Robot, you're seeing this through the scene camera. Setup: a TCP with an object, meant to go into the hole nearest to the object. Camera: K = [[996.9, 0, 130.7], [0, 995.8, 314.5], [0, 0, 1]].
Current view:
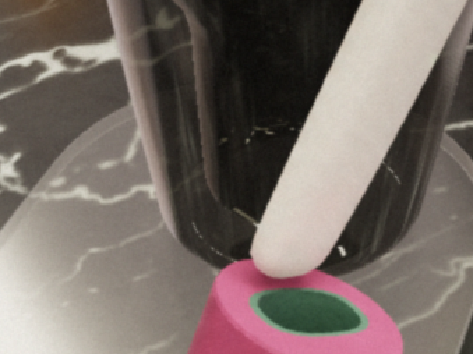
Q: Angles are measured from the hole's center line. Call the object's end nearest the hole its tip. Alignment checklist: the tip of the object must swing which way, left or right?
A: right
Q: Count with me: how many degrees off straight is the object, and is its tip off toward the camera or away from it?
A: 2 degrees, away from the camera.
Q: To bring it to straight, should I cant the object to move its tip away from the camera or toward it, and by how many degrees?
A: Tip toward the camera, 2°
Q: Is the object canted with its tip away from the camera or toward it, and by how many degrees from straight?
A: Tip away from the camera, 2°
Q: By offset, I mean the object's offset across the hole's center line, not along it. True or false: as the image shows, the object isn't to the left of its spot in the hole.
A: False
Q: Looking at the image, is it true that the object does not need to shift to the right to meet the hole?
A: No
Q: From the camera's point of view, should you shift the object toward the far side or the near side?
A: The near side
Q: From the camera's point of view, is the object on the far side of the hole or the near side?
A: The far side
